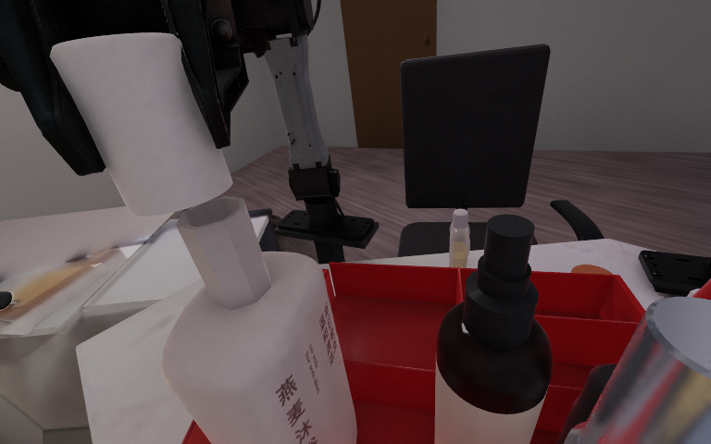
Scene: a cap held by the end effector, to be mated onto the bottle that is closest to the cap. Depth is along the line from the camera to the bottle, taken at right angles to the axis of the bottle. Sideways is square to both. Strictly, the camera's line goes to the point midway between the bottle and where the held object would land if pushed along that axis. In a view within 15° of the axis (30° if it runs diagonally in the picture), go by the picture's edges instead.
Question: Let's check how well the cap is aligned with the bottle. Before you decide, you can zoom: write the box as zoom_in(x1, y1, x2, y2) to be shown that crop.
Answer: zoom_in(10, 0, 400, 390)
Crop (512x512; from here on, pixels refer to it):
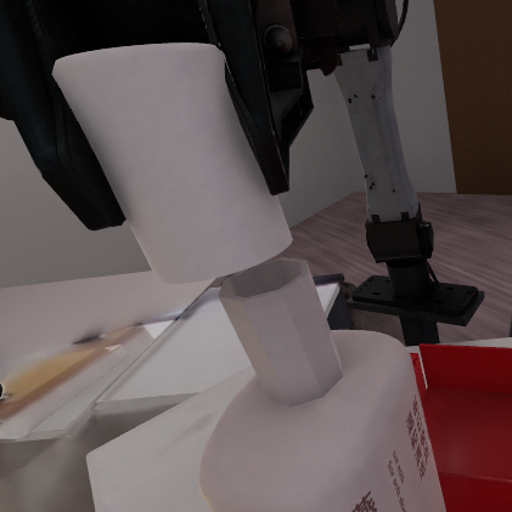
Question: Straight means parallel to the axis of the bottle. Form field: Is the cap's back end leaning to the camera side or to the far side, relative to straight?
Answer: The back end leans 4° to the far side.
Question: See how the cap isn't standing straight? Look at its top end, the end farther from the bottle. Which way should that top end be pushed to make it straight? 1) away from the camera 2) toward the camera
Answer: 2
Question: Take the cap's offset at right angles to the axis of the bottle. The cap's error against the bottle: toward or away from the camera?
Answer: Toward
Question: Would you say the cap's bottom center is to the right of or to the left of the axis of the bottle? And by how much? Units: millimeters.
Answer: Left, 4.9 mm
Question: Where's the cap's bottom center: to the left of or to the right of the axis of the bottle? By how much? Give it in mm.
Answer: Left, 4.9 mm
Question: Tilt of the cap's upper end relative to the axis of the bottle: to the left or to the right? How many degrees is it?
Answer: Right, 1°
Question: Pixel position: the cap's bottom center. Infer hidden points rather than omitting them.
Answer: [228, 254]
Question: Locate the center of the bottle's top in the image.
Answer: [264, 277]
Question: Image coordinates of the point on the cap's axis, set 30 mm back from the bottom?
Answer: [159, 95]
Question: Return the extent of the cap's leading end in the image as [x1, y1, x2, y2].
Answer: [156, 232, 292, 283]
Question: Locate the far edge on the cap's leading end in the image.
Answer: [223, 240]
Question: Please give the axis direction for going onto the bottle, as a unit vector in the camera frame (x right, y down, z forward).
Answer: [0.12, 0.85, 0.51]
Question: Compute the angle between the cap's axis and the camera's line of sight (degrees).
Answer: 75°
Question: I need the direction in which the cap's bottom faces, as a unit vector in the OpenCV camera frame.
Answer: [0.14, 0.88, 0.46]
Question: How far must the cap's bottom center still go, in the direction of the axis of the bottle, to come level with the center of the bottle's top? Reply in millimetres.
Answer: 9.7 mm
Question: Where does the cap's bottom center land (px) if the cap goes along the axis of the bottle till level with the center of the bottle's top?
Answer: [245, 294]
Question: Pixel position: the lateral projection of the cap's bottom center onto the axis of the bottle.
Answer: [248, 239]
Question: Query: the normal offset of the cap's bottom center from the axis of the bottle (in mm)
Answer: 7.5 mm
